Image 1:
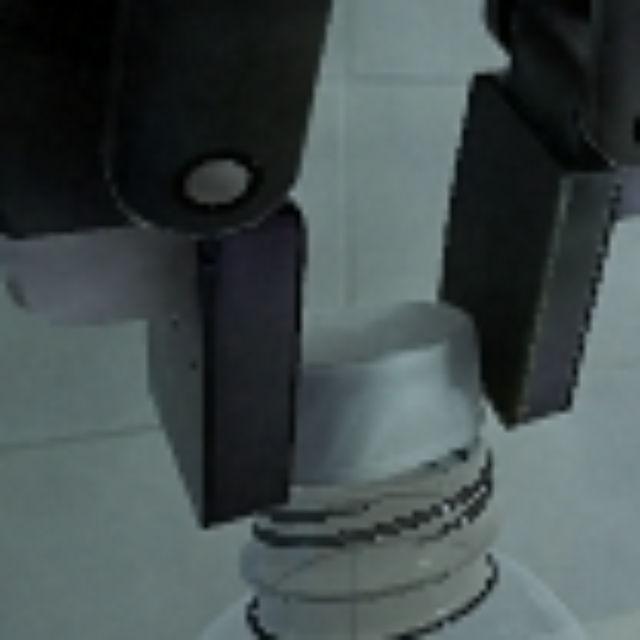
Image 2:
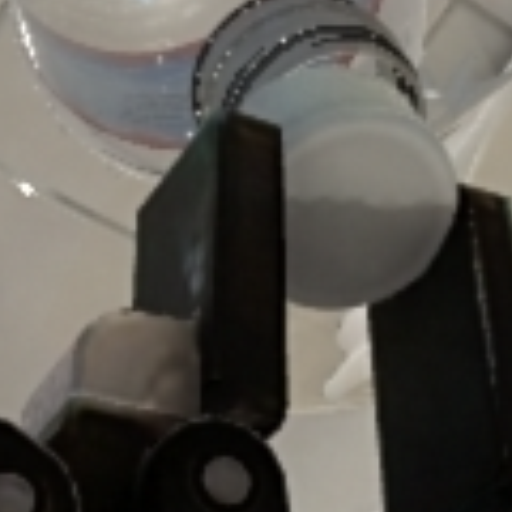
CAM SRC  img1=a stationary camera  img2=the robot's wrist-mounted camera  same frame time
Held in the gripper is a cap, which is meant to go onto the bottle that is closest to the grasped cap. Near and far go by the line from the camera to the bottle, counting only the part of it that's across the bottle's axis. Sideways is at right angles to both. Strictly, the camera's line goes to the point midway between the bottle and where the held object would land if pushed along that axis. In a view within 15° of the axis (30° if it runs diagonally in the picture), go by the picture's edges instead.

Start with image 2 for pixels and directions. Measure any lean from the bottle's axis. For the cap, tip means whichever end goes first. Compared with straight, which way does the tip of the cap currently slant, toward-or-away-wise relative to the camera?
Away from the camera
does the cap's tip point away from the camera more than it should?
yes
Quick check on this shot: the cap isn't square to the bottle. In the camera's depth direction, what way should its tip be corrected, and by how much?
Toward the camera, 4°
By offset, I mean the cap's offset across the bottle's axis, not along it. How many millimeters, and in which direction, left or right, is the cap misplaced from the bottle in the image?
3.7 mm, left
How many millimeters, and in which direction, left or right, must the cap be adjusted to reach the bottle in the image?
3.7 mm, right
